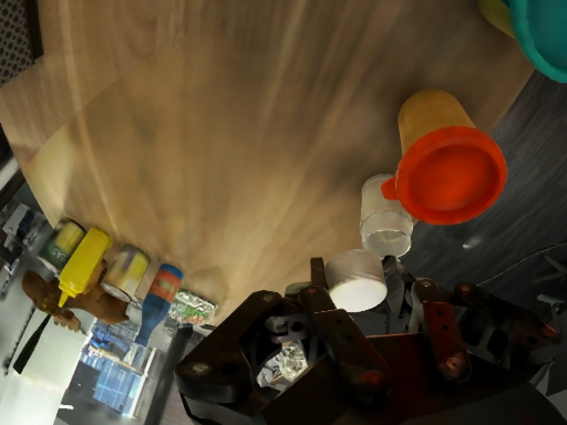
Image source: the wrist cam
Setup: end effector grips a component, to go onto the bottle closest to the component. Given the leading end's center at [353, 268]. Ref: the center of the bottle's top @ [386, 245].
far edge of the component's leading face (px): [354, 285]
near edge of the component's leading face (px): [351, 249]
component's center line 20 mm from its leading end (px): [357, 298]
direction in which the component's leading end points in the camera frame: [0.03, -0.65, 0.76]
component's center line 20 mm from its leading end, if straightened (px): [350, 300]
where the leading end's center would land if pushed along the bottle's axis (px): [354, 246]
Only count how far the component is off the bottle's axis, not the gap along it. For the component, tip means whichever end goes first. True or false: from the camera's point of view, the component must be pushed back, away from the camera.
False
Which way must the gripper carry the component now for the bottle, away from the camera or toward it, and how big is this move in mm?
Toward the camera, 2 mm.
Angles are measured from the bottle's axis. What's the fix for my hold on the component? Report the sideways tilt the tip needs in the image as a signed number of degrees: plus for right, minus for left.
12°
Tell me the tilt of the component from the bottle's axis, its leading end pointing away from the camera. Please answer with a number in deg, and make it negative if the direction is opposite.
6
